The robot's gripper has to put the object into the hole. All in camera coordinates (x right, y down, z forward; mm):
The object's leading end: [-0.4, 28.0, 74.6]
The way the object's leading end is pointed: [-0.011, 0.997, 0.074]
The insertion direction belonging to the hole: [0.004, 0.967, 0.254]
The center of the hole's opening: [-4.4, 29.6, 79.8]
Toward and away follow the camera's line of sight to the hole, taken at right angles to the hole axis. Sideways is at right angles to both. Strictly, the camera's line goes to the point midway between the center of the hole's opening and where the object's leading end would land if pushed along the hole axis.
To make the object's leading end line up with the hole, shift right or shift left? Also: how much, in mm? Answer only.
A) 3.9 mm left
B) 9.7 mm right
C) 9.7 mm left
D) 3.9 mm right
A
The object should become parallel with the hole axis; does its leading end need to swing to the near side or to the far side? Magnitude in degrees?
10° to the far side
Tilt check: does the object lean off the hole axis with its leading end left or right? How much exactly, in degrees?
1° left
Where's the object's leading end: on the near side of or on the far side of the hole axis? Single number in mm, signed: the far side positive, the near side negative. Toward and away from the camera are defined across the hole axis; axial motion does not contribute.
-4.8
